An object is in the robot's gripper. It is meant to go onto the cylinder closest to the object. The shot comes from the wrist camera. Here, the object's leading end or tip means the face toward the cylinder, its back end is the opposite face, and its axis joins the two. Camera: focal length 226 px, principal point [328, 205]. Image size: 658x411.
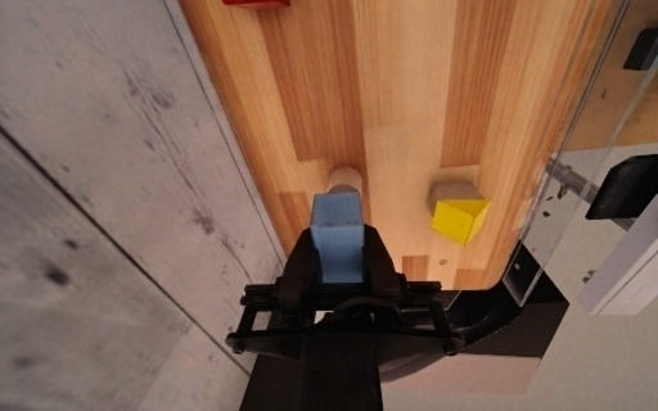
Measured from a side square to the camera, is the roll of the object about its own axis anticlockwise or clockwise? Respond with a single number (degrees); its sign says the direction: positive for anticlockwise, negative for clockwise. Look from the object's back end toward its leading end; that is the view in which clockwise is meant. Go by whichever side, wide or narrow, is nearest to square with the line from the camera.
+4
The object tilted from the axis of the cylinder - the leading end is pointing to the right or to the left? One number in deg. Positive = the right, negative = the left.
-5
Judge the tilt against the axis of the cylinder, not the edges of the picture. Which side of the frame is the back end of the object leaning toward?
Right
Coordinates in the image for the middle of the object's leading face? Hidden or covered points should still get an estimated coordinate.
[340, 227]
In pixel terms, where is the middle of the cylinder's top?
[343, 199]
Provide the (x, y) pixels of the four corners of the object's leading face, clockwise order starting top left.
[313, 192], [360, 190], [361, 255], [324, 256]
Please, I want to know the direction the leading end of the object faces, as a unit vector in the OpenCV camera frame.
[0.04, -0.62, 0.78]
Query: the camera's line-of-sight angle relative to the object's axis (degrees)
44 degrees
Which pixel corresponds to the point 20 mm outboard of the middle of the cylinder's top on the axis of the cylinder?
[342, 214]
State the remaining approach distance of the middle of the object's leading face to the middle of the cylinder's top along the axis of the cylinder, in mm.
34.7 mm
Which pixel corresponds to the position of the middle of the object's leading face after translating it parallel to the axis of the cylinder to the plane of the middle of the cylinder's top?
[343, 198]
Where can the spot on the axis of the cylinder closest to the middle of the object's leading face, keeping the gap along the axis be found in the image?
[340, 227]
